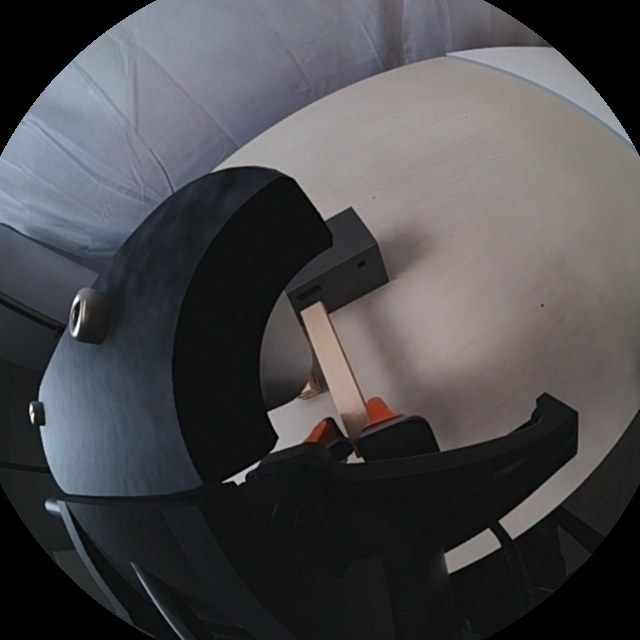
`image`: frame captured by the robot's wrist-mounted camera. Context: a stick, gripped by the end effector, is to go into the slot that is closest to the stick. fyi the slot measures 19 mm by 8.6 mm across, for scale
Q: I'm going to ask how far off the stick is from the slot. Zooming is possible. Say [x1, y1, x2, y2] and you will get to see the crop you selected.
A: [250, 260, 400, 410]
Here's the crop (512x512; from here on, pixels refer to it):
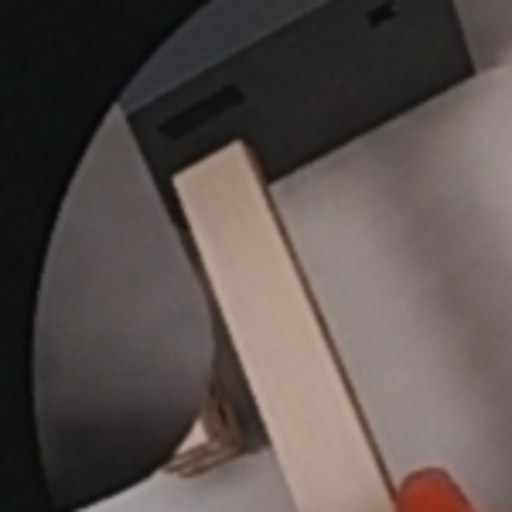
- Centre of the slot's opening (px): (201, 113)
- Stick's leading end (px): (211, 162)
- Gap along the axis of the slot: 8.2 mm
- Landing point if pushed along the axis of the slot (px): (199, 131)
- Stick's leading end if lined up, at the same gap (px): (214, 144)
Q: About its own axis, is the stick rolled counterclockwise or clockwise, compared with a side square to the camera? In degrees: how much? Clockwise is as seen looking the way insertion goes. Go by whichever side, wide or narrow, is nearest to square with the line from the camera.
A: 16° counterclockwise
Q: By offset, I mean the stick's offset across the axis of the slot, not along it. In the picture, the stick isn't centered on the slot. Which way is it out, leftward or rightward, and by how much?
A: Leftward, 1.9 mm
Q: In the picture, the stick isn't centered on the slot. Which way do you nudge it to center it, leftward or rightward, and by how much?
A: Rightward, 1.9 mm
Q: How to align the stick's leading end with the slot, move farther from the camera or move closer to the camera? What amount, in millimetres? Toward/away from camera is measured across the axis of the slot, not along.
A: 6.5 mm closer
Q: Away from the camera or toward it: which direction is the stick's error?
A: Away from the camera.
